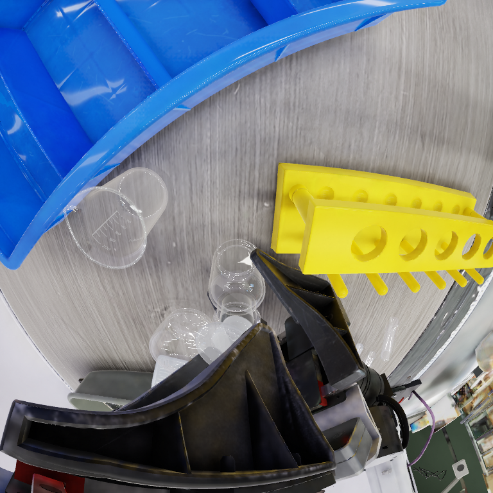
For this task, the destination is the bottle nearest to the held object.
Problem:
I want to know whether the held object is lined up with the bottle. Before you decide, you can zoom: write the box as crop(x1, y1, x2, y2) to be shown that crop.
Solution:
crop(180, 280, 280, 380)
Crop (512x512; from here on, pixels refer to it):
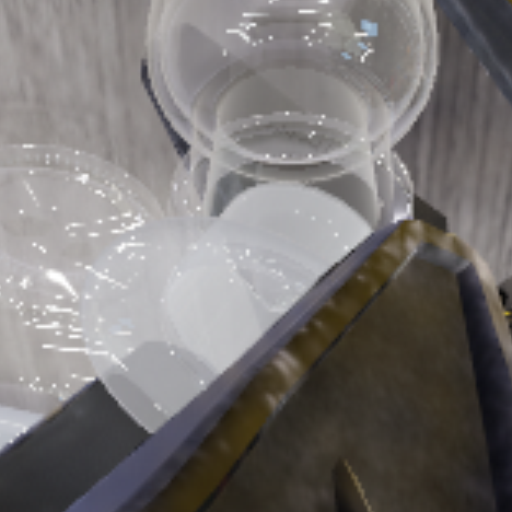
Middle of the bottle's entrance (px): [290, 219]
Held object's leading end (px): [301, 253]
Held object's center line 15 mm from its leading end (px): [257, 330]
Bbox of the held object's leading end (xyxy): [220, 181, 386, 319]
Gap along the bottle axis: 12.3 mm
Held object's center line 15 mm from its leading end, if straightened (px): [302, 351]
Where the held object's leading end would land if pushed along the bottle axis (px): [301, 180]
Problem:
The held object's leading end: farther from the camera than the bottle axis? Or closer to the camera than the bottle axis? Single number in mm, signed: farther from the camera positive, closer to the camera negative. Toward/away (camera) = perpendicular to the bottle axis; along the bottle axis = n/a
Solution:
-7.6
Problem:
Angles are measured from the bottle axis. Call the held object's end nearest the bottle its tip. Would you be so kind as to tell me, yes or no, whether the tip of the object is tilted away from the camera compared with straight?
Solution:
Yes
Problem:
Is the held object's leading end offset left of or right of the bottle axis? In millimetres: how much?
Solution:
Right, 1.4 mm
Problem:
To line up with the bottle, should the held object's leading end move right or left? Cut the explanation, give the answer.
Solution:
Left
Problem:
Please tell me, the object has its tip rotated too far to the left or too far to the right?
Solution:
Too far to the right.
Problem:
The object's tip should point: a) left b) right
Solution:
a
